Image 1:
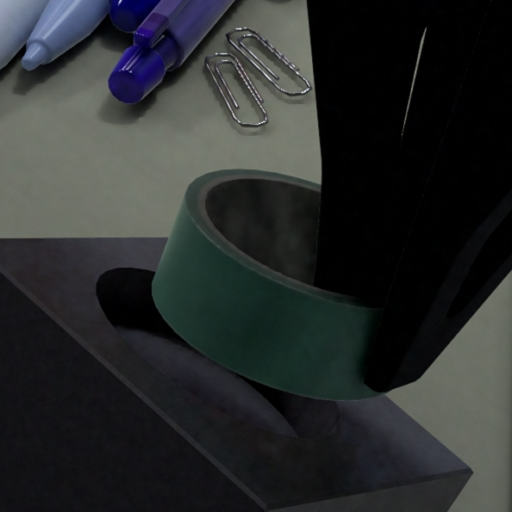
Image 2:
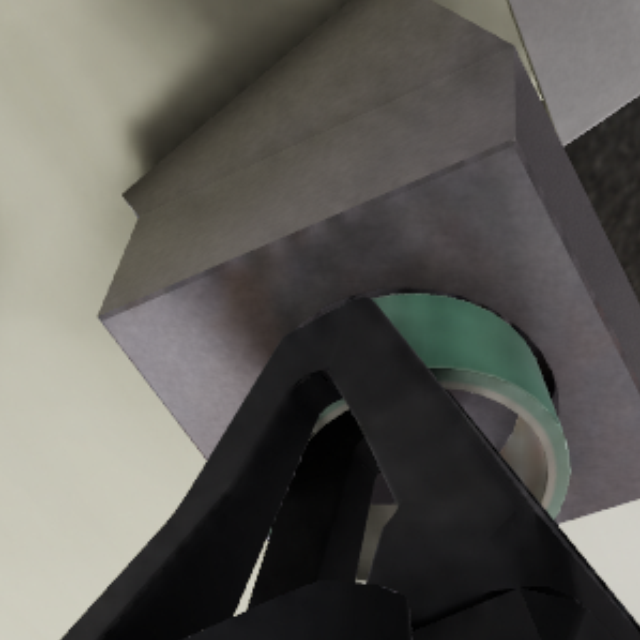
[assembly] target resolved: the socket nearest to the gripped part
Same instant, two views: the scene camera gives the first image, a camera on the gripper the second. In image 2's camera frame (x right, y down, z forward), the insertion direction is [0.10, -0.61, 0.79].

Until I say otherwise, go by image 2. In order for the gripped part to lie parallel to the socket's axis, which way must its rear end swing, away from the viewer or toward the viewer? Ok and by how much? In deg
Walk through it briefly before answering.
Leading end at (398, 413)
10 mm back along its center line: (408, 458)
If it were straight, that would be at (393, 458)
The difference has a component of 0.2 px away from the viewer
At about 5.37 px/mm, that's 0.2 / 5.37 = 0.0 mm
Its rear end leans asin(0.0 / 10) = 0° that way
Answer: 0°
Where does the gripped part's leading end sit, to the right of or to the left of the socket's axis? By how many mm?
left, 1.8 mm
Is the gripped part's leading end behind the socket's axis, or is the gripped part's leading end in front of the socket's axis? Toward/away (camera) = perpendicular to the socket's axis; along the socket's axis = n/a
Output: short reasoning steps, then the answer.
Image 2: leading end at (398, 413), socket at (410, 410)
Image 1: leading end at (278, 326), socket at (219, 350)
Let g be the gap along the axis, d the offset away from image 2's camera, and s the offset to the right in image 2
s ≈ -1.8 mm
In image 2 it looks 0.6 mm out along the axis: 0.63 g + 0.78 d + 0.01 s = 0.6
In image 1 it looks 8.3 mm out along the axis: 0.94 g + 0.28 d - 0.19 s = 8.3
Solving: g = 10.8 mm, d = -8.0 mm
Answer: in front
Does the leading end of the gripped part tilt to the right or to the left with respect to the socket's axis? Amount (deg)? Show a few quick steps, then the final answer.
Leading end at (398, 413)
10 mm back along its center line: (408, 458)
If it were straight, that would be at (393, 458)
The difference has a component of 14.8 px to the right
At about 7.12 px/mm, that's 14.8 / 7.12 = 2.1 mm
Its rear end leans asin(2.1 / 10) = 12° that way, so its leading end points to the left
Answer: left, 12°
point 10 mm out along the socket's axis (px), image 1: (250, 301)
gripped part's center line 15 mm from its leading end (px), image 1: (309, 246)
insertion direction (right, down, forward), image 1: [-0.51, 0.82, 0.27]
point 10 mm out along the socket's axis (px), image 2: (406, 452)
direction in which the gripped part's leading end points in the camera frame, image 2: [-0.11, -0.62, 0.78]
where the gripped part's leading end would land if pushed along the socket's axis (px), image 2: (402, 369)
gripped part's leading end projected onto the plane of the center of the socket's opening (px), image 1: (244, 380)
